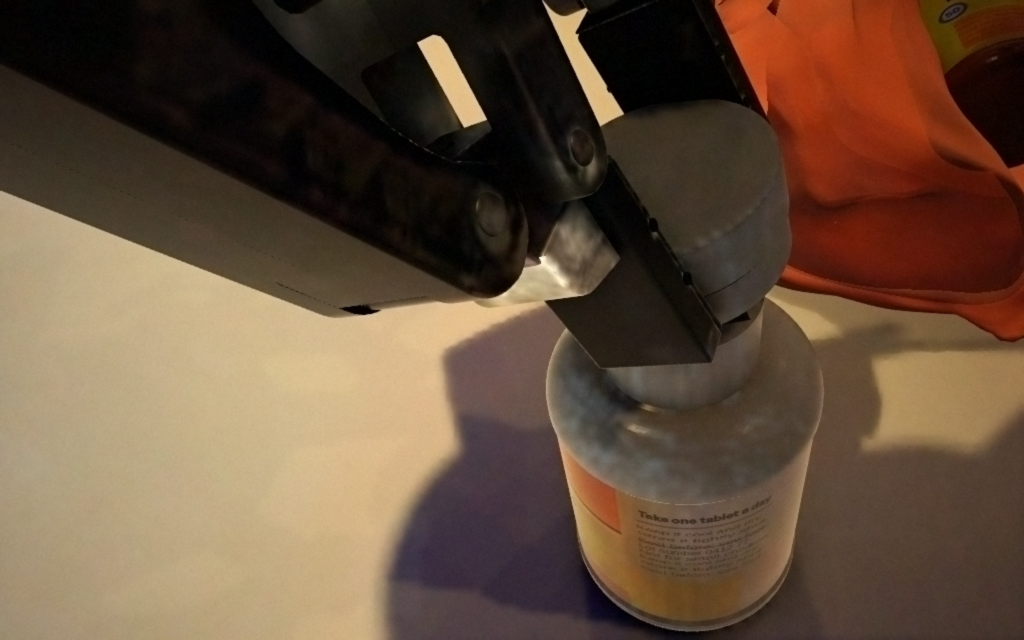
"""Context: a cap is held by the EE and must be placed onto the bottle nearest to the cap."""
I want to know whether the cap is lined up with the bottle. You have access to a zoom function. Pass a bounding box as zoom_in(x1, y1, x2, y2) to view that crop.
zoom_in(480, 140, 820, 480)
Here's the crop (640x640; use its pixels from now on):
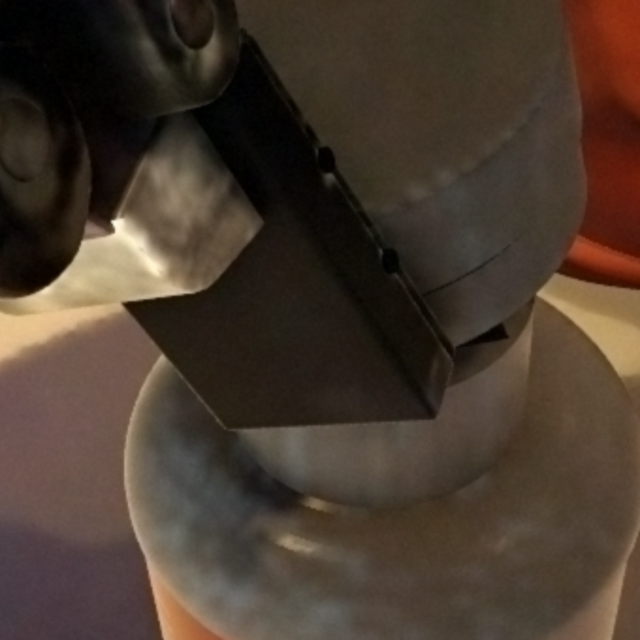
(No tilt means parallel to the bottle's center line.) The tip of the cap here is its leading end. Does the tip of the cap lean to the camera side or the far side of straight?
It leans to the far side, by 3°.
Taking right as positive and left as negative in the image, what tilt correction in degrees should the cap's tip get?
-12°
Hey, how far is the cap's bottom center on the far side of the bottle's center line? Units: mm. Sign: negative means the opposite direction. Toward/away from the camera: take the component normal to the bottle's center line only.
0.8
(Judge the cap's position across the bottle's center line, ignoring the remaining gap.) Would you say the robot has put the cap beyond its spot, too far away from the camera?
Yes
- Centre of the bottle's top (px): (371, 282)
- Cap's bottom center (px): (374, 213)
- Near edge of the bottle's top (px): (373, 402)
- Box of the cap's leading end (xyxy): [183, 76, 585, 371]
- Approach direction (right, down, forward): [0.17, 0.68, 0.71]
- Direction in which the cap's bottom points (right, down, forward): [0.37, 0.63, 0.68]
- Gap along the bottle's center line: 8.5 mm
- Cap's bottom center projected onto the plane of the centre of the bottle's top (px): (375, 276)
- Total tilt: 12°
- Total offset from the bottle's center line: 0.9 mm
